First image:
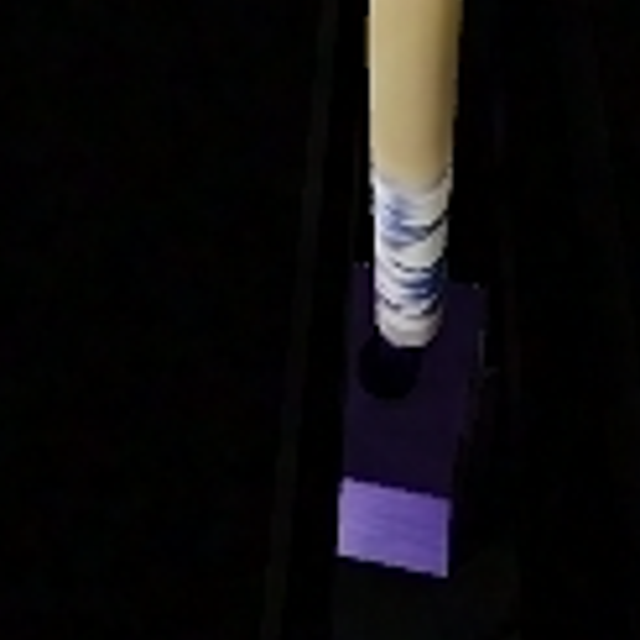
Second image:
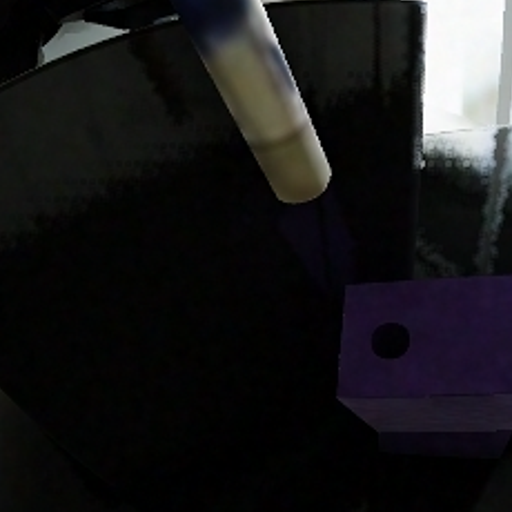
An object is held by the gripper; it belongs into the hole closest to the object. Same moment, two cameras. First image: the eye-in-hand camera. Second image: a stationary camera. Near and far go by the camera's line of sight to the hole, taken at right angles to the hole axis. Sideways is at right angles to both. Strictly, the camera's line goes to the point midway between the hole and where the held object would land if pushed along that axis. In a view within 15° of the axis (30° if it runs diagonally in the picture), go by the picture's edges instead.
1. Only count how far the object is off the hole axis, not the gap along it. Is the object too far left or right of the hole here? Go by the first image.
right
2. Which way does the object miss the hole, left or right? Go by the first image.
right
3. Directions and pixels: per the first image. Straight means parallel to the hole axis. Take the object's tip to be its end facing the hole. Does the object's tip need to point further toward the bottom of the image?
Yes
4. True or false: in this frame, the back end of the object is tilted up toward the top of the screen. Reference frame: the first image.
False
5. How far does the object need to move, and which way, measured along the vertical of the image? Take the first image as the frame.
4.9 mm toward the top
